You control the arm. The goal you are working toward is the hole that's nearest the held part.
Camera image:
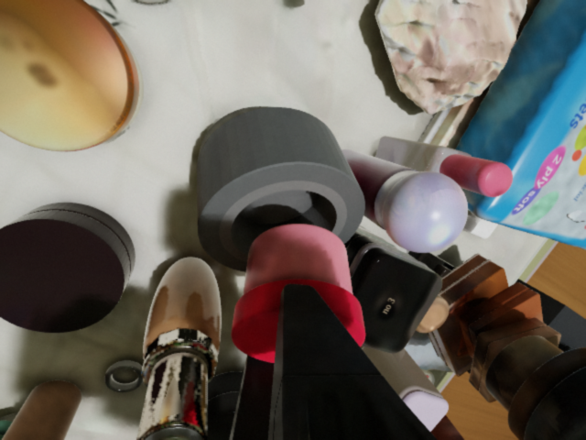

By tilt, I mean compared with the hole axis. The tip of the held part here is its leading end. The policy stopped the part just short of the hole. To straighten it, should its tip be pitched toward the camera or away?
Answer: Its tip should be pitched toward the camera.

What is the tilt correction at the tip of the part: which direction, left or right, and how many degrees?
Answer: Left, 11°

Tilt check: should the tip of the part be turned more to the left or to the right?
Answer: left

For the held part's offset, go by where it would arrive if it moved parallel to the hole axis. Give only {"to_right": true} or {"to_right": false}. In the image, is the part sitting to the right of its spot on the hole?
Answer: {"to_right": true}

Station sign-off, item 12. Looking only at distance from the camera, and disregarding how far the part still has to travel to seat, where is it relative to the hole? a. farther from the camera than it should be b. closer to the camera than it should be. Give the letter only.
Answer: a

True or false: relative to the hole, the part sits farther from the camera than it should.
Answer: True
